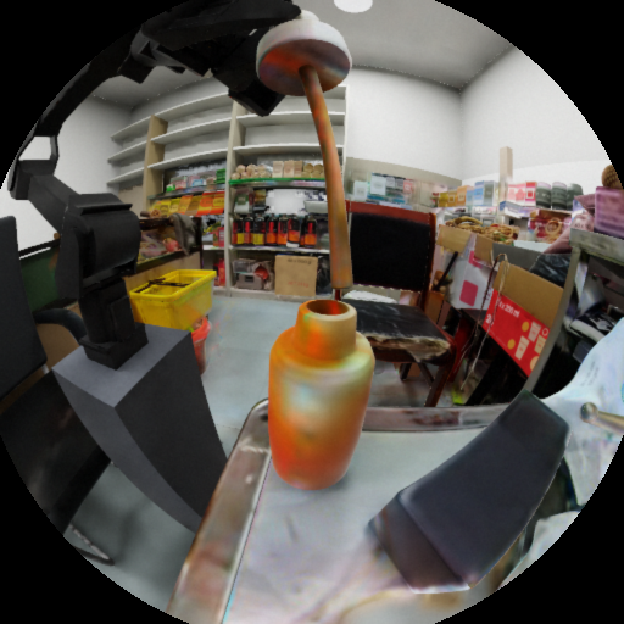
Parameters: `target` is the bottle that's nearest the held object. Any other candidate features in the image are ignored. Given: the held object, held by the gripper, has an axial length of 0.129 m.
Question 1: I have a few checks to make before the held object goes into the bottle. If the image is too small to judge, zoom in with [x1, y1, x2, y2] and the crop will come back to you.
[240, 190, 420, 370]
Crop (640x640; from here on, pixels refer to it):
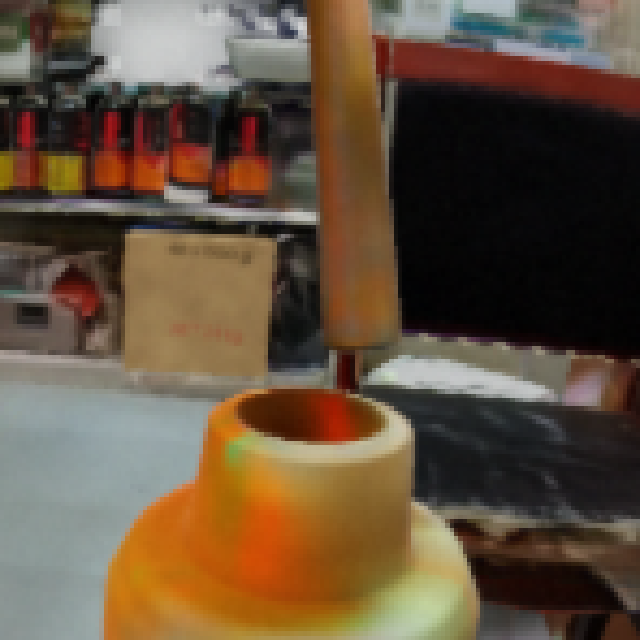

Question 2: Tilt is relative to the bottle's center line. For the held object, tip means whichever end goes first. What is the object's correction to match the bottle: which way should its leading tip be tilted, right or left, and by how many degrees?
Left, 12 degrees

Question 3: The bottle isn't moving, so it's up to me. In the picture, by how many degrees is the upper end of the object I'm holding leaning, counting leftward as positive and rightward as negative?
12°

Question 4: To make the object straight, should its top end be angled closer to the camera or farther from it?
It should be angled closer to the camera.

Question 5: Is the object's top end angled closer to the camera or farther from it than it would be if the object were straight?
It's angled farther from the camera.

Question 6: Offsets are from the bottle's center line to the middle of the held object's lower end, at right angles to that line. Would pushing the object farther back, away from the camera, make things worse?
No

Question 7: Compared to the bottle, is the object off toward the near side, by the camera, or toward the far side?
Toward the near side, 7 mm.

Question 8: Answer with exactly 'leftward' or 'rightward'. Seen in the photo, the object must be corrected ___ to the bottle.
leftward

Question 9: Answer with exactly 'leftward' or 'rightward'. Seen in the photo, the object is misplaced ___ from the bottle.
rightward

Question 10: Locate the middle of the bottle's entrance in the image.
[311, 414]

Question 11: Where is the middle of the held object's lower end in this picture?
[363, 352]

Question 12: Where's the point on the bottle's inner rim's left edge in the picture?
[238, 407]

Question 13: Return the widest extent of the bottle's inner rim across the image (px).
147 px

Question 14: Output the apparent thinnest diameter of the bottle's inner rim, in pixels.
54 px

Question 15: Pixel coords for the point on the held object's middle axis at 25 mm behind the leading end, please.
[331, 71]

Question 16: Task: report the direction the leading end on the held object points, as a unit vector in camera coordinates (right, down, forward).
[0.12, 0.97, 0.19]

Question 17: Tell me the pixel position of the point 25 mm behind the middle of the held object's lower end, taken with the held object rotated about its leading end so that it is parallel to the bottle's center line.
[391, 63]

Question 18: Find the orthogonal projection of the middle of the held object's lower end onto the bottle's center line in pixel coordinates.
[319, 326]

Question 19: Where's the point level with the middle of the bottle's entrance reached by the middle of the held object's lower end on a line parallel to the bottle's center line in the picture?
[352, 448]

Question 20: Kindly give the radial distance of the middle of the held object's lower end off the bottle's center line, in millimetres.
8 mm
